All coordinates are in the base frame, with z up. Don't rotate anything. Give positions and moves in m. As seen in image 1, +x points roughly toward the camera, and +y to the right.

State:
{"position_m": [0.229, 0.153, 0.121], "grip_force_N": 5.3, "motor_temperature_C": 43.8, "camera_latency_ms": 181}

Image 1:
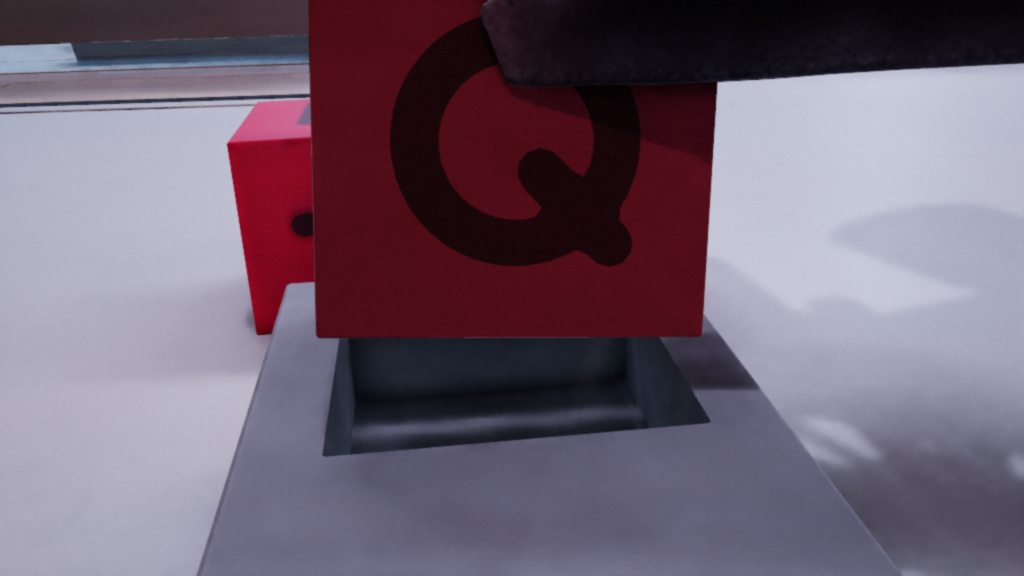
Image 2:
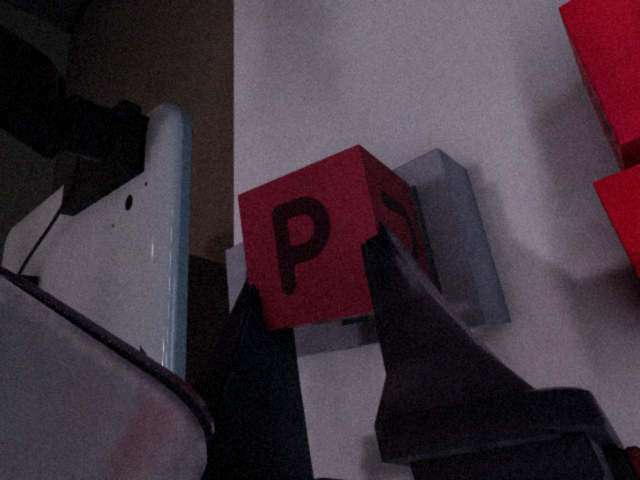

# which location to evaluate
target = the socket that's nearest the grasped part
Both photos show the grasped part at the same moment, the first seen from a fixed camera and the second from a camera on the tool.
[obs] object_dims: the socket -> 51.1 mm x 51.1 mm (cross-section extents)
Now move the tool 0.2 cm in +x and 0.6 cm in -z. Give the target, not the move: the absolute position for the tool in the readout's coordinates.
[0.231, 0.153, 0.115]
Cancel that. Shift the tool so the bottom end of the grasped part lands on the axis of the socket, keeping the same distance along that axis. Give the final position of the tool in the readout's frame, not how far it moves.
[0.230, 0.153, 0.121]
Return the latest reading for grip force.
5.3 N
